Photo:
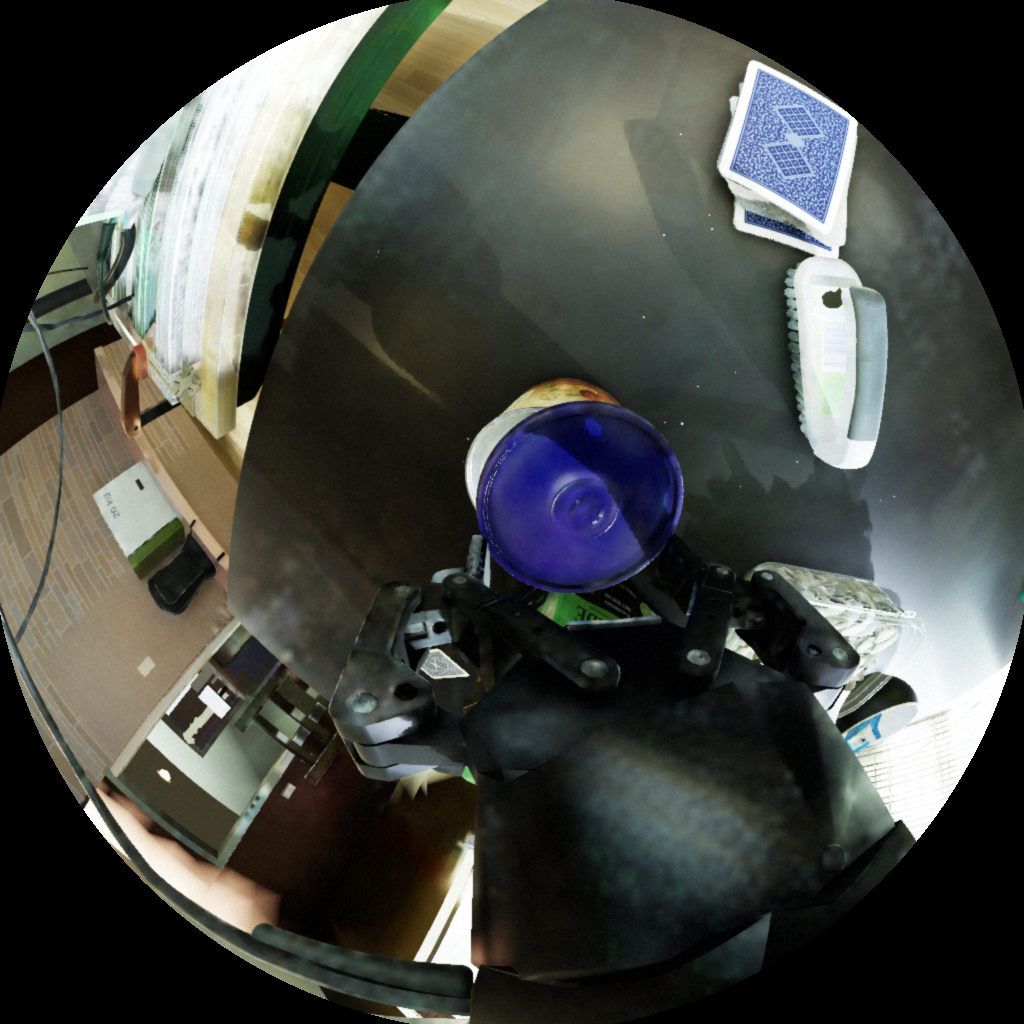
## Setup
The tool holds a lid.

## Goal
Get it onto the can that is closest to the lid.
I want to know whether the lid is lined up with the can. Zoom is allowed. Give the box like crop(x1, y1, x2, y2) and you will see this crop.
crop(390, 270, 820, 700)
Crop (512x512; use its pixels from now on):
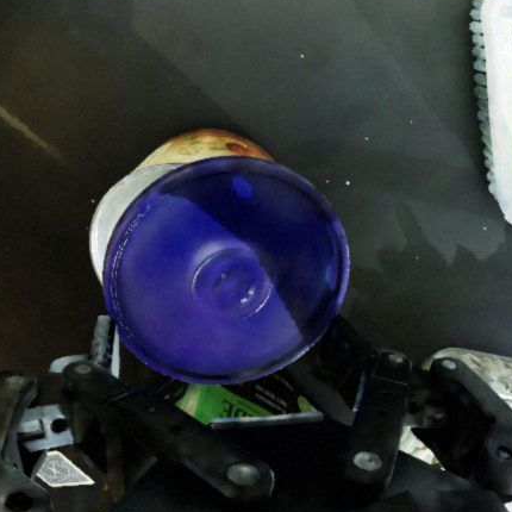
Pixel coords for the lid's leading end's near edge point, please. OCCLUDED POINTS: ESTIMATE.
(269, 159)
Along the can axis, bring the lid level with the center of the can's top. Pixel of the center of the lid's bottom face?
(236, 253)
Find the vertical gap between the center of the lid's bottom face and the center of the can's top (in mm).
19.4
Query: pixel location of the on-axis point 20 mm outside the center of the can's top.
(170, 291)
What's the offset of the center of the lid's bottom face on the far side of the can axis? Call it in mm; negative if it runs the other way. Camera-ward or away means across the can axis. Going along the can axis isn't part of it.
-14.4
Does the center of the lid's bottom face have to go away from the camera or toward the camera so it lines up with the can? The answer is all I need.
away
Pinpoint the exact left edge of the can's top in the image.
(89, 227)
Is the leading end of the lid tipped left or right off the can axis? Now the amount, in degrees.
17° left
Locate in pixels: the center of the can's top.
(183, 264)
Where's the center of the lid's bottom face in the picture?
(228, 279)
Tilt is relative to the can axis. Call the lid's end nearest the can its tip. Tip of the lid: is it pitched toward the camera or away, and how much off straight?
Away, 12°
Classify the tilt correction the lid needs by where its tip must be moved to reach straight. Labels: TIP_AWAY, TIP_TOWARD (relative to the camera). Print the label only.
TIP_TOWARD
